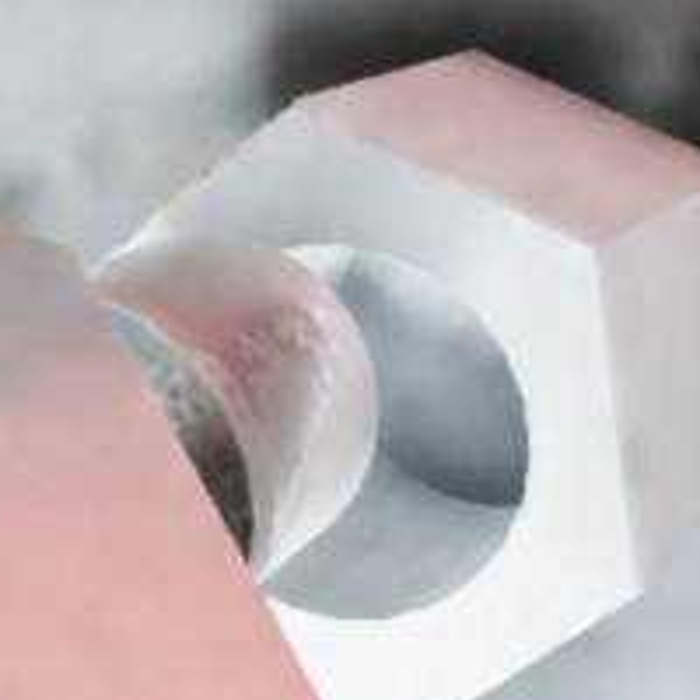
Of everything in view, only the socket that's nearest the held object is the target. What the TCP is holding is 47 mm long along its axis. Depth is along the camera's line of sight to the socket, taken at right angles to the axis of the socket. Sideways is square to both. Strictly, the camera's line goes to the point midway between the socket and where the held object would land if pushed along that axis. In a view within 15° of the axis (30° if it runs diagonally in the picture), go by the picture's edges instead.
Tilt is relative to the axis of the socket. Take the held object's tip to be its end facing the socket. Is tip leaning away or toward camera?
away
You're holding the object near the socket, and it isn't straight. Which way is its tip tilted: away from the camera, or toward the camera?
away
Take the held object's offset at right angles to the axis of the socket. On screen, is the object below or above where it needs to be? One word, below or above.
above
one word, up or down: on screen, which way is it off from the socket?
up
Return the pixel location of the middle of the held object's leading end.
(213, 398)
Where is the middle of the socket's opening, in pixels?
(337, 435)
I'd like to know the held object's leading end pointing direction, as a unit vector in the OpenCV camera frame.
[0.40, -0.20, 0.90]
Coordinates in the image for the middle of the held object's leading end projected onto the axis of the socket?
(256, 482)
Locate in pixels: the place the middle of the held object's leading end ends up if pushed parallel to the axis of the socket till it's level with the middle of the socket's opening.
(296, 357)
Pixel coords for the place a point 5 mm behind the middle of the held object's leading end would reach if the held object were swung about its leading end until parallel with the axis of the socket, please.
(174, 417)
